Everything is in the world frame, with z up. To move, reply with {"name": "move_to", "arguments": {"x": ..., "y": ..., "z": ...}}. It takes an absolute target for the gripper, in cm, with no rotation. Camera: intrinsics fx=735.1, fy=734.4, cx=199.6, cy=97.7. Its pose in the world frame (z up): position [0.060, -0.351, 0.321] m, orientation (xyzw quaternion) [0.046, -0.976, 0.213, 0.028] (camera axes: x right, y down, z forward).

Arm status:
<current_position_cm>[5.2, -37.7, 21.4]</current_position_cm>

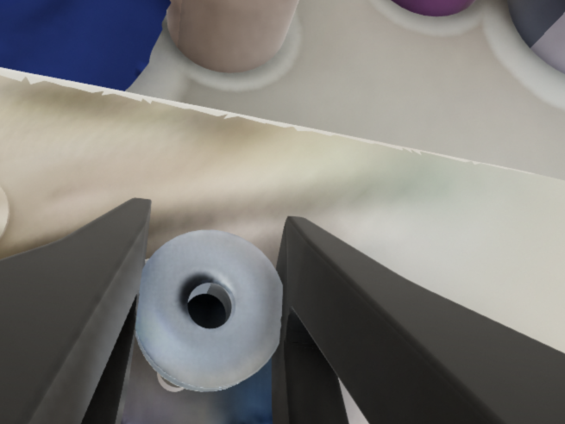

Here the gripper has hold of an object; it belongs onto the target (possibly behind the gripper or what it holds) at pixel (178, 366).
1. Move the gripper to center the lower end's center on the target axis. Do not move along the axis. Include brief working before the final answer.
Now at [5.2, -37.7, 21.4]
Move by [0.3, 0.7, 0.0]
x: 5.2 + 0.3 = 5.5
y: -37.7 + 0.7 = -37.0
z: 21.4 + 0.0 = 21.4
=> {"name": "move_to", "arguments": {"x": 5.5, "y": -37.0, "z": 21.4}}
